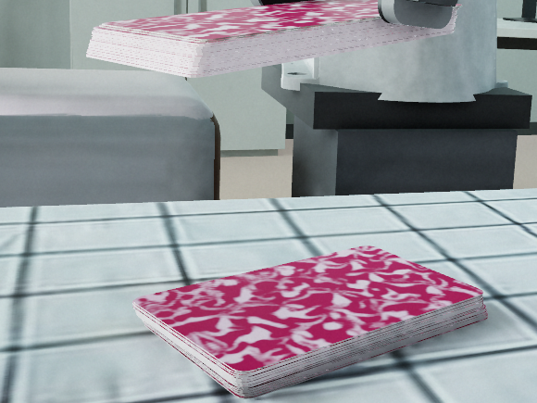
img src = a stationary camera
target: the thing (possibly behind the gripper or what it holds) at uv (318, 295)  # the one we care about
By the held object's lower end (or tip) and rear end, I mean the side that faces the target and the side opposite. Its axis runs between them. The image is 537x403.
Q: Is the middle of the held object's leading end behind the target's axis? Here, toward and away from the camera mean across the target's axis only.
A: Yes

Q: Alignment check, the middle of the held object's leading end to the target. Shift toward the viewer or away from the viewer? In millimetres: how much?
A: Toward, 6.0 mm

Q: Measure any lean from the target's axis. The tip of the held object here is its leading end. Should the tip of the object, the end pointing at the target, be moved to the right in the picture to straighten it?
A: No

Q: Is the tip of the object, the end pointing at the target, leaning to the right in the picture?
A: Yes

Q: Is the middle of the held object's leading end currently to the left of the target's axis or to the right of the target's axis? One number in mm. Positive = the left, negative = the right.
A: 13.4

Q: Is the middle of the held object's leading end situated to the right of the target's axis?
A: No

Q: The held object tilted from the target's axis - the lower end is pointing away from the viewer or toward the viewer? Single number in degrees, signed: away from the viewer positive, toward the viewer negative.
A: 4

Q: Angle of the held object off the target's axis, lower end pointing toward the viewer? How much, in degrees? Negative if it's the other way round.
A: -4

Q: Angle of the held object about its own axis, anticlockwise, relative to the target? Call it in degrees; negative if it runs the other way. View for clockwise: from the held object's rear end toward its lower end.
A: 1

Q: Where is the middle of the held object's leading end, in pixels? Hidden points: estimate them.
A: (280, 43)

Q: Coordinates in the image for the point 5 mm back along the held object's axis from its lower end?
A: (279, 25)

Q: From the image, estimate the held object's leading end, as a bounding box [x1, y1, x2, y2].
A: [80, 20, 460, 78]

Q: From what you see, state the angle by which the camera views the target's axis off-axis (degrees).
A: 68°

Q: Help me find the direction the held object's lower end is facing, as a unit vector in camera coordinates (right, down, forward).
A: [0.03, 0.97, 0.26]

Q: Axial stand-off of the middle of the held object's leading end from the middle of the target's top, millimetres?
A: 73.2 mm

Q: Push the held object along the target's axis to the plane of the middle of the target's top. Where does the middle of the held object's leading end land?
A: (272, 287)
